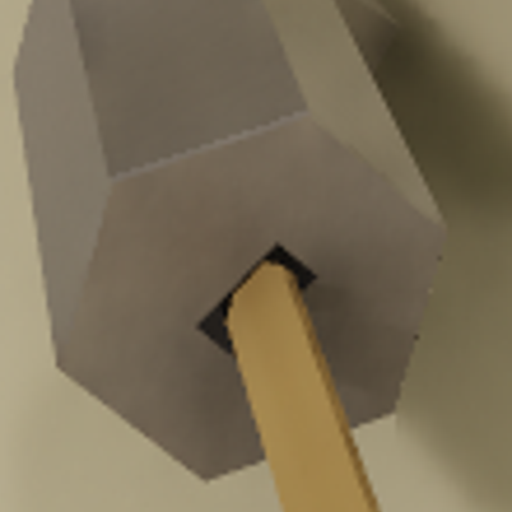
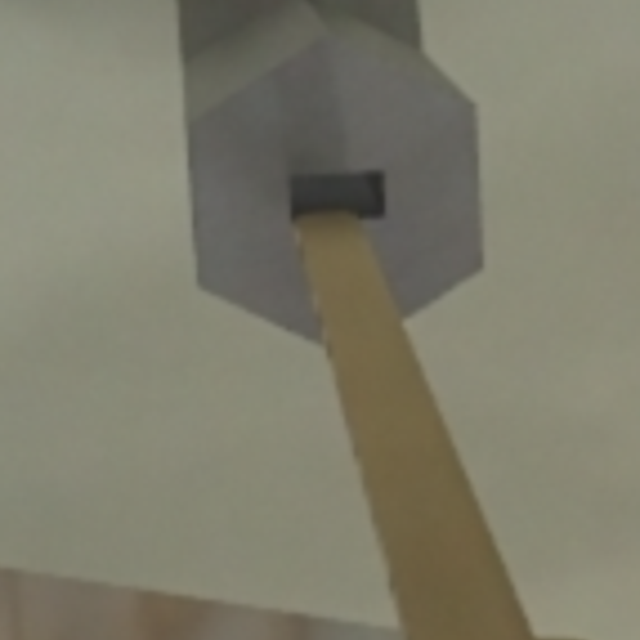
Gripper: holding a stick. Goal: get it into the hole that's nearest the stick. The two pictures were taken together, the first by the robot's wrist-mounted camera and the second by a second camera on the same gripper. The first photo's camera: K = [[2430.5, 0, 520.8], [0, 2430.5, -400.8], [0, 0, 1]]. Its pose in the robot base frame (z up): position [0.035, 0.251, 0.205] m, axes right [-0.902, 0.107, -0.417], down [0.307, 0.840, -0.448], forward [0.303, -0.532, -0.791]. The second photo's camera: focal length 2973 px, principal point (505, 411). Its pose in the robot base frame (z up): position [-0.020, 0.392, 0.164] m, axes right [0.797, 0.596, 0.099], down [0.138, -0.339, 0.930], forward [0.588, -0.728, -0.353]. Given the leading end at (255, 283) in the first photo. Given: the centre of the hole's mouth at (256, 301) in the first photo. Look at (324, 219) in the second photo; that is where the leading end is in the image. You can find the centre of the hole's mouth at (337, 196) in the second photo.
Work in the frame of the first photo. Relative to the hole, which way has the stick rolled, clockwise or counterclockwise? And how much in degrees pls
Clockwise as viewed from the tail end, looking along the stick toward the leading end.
counterclockwise, 0.4°
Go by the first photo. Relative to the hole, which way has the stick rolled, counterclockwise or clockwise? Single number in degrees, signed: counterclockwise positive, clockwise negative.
0.4
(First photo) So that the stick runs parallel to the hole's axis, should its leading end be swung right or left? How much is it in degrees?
right, 0.3°
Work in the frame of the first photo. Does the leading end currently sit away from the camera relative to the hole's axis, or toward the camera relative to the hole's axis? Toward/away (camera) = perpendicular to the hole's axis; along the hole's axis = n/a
toward
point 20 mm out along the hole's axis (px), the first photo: (304, 452)
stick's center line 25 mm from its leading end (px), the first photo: (318, 474)
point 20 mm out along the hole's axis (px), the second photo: (351, 229)
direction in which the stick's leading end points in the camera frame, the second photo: [-0.11, -0.21, 0.97]
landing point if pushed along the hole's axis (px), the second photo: (323, 217)
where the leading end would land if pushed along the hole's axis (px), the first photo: (252, 274)
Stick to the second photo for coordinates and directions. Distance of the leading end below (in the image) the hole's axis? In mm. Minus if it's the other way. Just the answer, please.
1.8
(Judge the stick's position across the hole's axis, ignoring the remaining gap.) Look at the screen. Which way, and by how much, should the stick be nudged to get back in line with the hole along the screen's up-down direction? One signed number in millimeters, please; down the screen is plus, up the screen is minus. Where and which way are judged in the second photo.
-1.8 mm
